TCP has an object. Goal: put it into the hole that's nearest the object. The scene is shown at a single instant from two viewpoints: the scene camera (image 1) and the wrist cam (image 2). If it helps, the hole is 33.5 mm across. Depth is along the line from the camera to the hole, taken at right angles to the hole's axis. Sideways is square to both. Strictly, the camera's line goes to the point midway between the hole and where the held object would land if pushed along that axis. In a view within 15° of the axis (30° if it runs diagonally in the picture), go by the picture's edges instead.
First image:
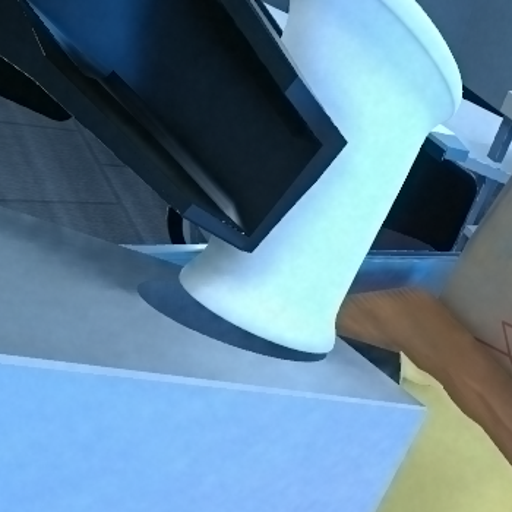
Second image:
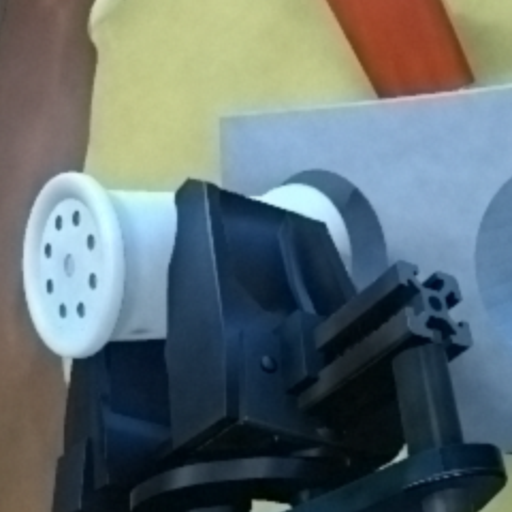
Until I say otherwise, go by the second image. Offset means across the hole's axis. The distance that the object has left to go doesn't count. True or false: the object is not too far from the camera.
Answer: False
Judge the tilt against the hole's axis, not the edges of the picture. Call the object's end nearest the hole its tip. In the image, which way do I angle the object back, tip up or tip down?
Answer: Tip up
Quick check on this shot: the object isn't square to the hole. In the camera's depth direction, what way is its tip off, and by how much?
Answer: Toward the camera, 2°
